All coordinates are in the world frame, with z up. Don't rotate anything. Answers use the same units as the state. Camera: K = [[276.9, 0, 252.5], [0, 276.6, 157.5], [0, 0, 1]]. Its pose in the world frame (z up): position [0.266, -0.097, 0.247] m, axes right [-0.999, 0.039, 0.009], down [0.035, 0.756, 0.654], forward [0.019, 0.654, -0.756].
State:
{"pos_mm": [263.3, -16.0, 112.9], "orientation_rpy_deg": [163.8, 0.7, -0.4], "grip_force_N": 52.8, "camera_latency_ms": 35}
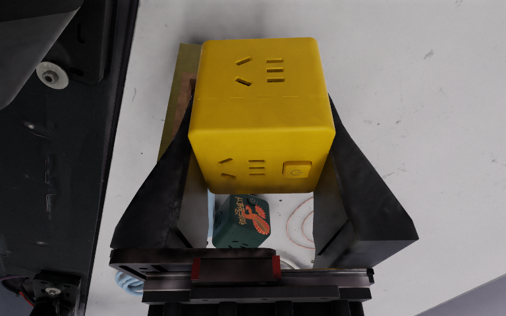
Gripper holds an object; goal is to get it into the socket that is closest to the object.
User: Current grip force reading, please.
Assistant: 52.8 N
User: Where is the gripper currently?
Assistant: [263.3, -16.0, 112.9]
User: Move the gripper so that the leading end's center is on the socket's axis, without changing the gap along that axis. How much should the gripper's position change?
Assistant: [20.1, -15.9, -30.3]
